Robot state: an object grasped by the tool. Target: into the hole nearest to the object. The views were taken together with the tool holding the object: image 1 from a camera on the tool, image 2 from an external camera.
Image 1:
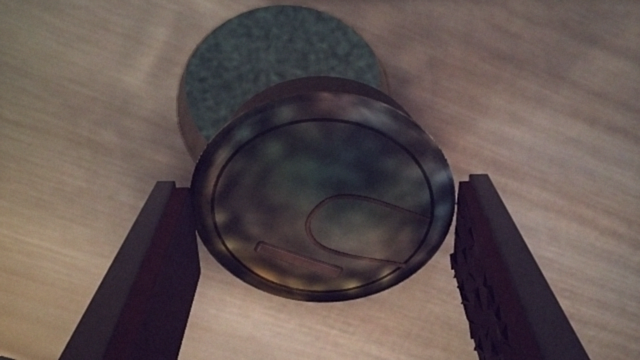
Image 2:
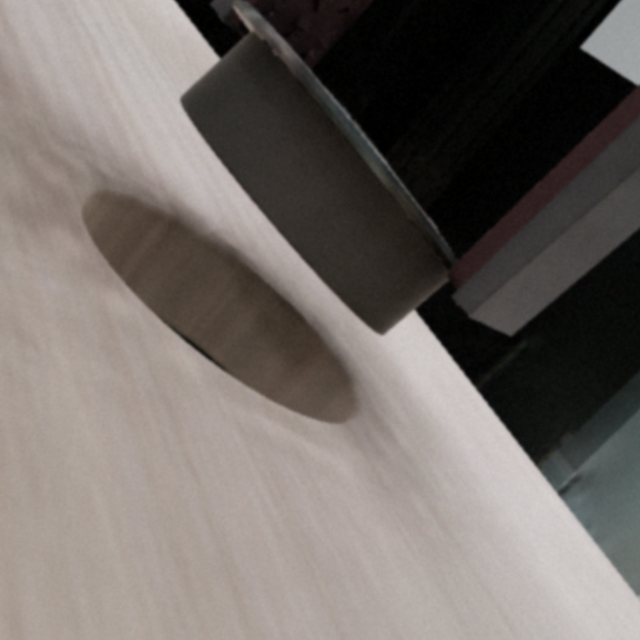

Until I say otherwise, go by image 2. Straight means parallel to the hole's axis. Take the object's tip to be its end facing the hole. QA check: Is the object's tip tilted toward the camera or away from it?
The tip is tilted 6° toward the camera.
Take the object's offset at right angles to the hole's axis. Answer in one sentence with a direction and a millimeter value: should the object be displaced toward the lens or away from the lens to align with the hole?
It should be displaced 10 mm toward the lens.
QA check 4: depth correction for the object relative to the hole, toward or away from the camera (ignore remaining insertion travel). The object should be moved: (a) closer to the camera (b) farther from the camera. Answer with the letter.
a
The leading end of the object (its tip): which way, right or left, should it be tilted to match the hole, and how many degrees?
Right, 9°
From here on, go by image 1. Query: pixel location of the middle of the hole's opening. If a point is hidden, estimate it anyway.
[284, 112]
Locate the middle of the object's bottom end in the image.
[321, 168]
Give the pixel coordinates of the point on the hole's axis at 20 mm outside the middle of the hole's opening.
[287, 151]
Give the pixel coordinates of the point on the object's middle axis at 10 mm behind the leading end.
[321, 199]
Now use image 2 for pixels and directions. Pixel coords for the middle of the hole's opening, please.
[231, 304]
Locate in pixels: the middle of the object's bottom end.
[286, 221]
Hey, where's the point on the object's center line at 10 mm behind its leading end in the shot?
[339, 174]
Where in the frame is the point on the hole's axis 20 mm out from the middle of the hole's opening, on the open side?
[325, 189]
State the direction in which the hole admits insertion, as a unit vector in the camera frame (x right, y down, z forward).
[-0.66, 0.70, 0.27]
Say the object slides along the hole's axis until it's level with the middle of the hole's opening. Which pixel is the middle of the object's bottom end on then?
[236, 282]
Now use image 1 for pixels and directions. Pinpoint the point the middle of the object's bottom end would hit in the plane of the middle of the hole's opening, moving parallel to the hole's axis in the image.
[317, 145]
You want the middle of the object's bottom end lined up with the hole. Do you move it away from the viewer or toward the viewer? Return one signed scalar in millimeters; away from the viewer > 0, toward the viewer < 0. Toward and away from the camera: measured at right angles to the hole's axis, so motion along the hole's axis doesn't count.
-9
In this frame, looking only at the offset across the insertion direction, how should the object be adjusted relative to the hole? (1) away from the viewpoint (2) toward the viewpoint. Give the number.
2
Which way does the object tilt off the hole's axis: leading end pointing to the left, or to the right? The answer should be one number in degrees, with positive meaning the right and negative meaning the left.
5
